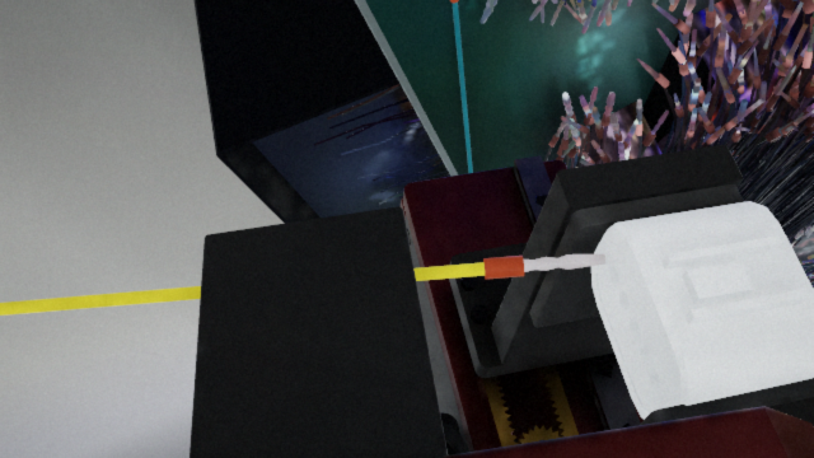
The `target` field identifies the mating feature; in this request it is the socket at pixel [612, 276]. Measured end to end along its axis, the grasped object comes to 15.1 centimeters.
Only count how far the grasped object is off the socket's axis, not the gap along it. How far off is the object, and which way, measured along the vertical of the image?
3 mm toward the top
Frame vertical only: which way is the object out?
Toward the top
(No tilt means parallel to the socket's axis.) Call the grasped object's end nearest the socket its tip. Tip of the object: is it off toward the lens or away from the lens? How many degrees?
Toward the lens, 12°
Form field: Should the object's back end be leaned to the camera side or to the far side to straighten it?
The back end should be leaned 12° to the camera side.
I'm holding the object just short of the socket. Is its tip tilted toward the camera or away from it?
Toward the camera.
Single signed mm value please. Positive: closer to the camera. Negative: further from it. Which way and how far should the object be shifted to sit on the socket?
-2
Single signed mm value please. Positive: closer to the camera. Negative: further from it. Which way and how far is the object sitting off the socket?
2
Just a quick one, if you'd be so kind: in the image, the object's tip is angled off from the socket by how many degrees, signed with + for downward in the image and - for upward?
+5°
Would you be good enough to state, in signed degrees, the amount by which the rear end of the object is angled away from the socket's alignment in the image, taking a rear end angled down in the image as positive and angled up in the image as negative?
-5°
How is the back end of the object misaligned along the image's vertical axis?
Tilted up
